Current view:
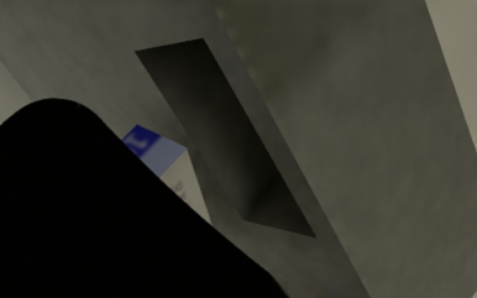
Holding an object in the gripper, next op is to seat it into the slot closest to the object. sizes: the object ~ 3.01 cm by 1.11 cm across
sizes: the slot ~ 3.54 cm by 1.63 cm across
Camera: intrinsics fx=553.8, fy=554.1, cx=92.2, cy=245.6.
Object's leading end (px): [183, 195]
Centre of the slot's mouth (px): [226, 145]
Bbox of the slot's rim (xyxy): [134, 37, 317, 238]
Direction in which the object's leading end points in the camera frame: [0.69, -0.70, 0.18]
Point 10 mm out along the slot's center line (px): [182, 192]
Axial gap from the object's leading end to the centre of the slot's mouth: 4.2 mm
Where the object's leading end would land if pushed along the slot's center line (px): [199, 178]
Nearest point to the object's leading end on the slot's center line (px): [208, 165]
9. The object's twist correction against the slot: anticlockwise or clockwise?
The twist correction is anticlockwise.
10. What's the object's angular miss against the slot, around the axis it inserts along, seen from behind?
23 degrees clockwise
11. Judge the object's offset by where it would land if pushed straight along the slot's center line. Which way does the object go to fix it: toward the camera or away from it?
Toward the camera, 15.8 mm.
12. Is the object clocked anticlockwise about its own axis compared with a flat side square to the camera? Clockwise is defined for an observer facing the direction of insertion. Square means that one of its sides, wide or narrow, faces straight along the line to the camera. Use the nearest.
Yes
